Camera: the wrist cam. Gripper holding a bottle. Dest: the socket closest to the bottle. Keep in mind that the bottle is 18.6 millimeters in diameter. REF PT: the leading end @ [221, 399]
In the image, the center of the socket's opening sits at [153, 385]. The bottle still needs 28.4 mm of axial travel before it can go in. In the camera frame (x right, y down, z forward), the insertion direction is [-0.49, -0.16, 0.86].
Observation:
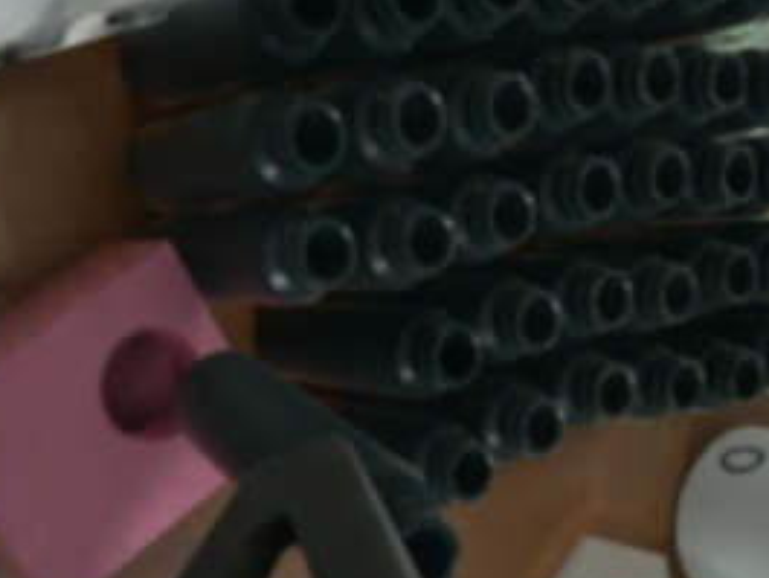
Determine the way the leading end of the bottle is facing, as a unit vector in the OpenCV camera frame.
[-0.40, -0.38, 0.83]
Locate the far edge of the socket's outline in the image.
[204, 395]
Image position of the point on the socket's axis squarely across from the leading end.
[222, 399]
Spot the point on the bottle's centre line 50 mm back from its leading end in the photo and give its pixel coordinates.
[365, 519]
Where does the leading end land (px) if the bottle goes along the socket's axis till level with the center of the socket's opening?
[153, 385]
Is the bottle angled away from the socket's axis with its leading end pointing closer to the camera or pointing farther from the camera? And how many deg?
farther, 1.4°
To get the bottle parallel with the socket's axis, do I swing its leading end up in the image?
no
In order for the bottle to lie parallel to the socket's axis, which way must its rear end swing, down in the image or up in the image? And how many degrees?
up, 13.7°
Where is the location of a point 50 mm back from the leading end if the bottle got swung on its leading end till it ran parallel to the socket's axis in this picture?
[397, 436]
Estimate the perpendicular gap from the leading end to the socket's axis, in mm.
0.1 mm
